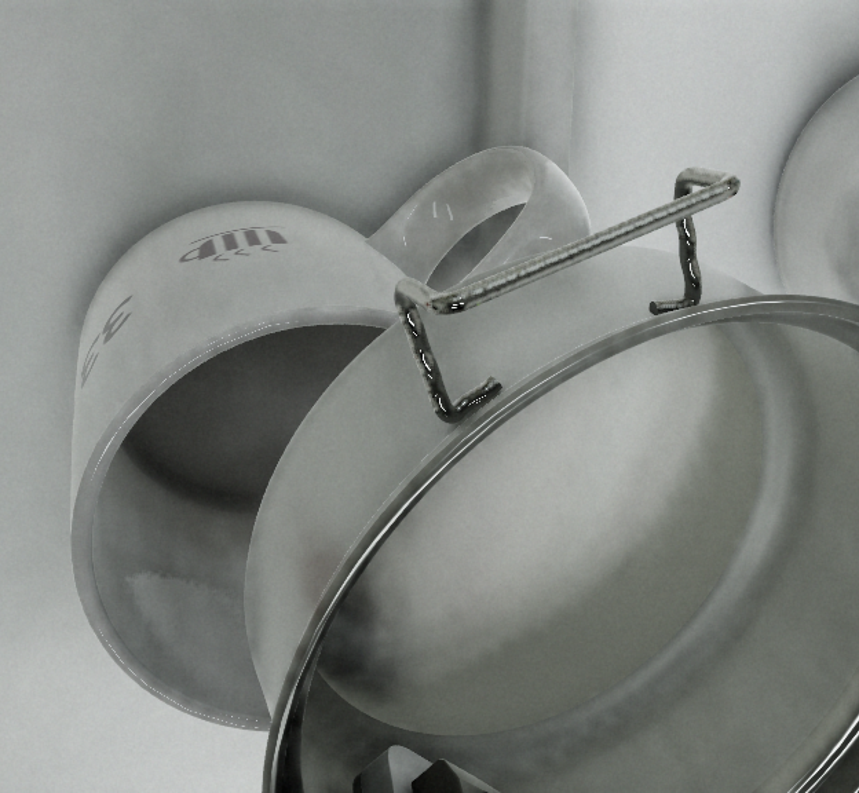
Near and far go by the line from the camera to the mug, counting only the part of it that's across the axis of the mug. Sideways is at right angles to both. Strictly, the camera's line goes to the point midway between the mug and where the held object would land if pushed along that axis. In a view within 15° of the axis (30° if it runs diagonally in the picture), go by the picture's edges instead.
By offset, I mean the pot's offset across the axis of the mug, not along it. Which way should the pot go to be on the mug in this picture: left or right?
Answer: left

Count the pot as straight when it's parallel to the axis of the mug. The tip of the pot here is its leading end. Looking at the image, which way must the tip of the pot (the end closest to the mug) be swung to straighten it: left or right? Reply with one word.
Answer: right

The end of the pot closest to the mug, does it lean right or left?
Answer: It leans left.

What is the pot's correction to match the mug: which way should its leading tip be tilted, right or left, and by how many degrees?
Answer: Right, 4 degrees

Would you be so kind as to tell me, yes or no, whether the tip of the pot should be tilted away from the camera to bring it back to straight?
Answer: Yes

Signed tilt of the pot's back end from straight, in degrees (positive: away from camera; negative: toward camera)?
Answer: +9°

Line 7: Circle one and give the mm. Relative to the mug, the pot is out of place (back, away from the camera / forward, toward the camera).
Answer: Forward, toward the camera, 4.2 mm

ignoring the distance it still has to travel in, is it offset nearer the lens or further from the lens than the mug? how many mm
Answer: nearer the lens, 4.2 mm

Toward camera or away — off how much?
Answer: 4.2 mm toward the camera.
